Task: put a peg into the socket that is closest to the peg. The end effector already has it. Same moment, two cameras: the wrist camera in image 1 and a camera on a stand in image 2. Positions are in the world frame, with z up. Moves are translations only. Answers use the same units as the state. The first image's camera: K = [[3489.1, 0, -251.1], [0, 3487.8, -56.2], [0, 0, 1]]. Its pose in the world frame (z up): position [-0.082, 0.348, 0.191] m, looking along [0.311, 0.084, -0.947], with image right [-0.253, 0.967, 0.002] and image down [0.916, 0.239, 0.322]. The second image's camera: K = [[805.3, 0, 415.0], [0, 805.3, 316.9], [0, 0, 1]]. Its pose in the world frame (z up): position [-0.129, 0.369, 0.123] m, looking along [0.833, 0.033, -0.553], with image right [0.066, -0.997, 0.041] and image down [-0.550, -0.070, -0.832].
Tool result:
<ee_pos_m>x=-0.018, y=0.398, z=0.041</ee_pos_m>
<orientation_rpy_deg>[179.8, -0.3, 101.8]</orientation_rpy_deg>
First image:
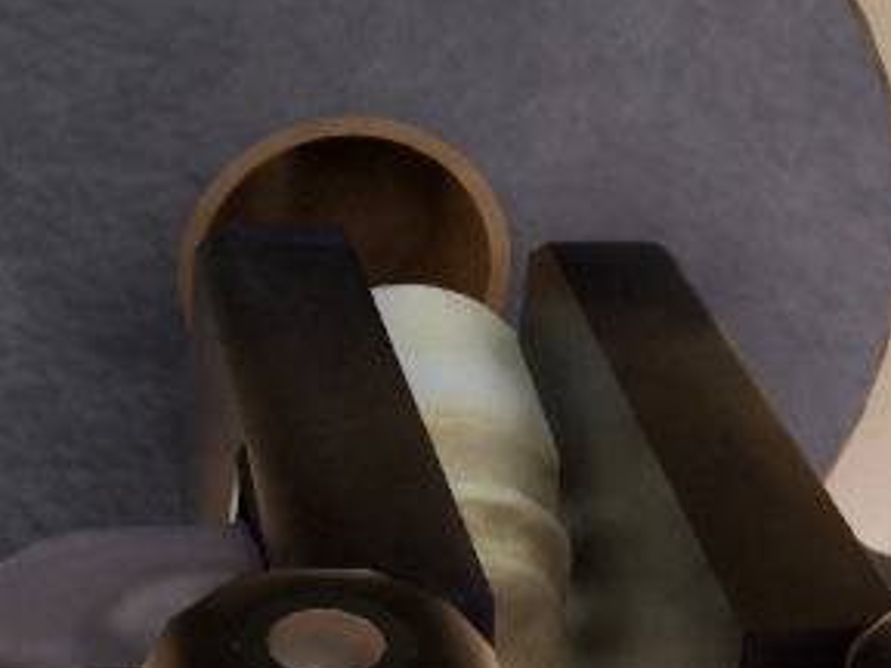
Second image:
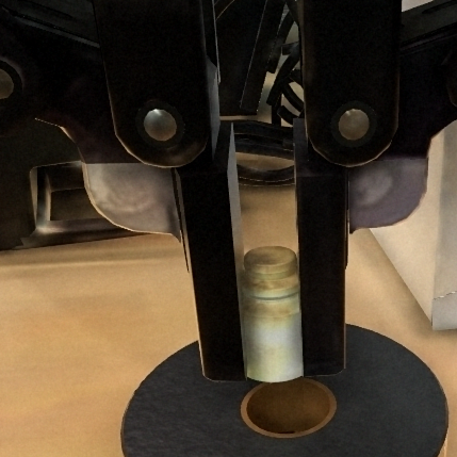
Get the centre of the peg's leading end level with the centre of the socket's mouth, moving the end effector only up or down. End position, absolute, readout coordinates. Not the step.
x=-0.018, y=0.398, z=0.034
